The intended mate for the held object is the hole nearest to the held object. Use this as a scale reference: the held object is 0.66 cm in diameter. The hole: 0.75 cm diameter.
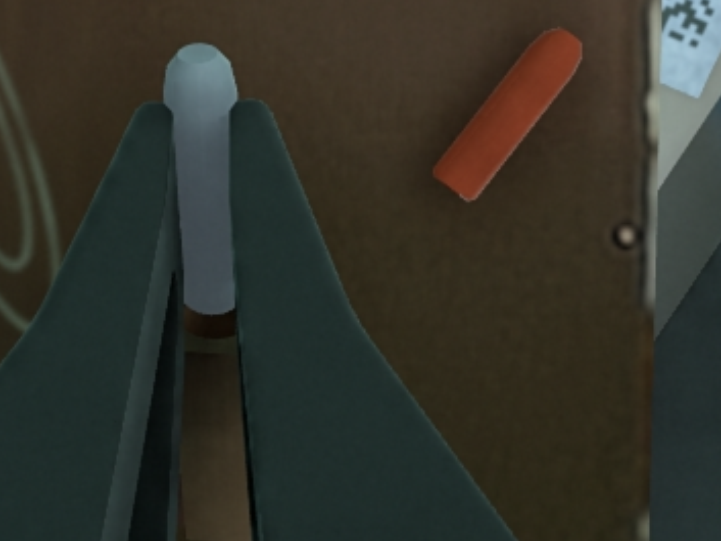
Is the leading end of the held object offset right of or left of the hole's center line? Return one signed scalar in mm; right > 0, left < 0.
-0.2

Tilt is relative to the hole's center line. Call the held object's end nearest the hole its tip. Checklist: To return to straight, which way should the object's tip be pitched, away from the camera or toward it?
The tip should be pitched 6.1° toward the camera.
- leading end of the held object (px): (213, 296)
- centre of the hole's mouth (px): (216, 316)
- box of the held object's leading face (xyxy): [179, 274, 246, 318]
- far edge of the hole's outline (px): (215, 295)
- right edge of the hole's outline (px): (254, 314)
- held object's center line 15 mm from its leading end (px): (205, 173)
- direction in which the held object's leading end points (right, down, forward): [0.08, 0.85, 0.53]
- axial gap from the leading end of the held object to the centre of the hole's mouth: 2.4 mm
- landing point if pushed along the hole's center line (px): (214, 315)
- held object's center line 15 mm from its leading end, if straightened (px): (204, 164)
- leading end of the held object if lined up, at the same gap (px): (215, 297)
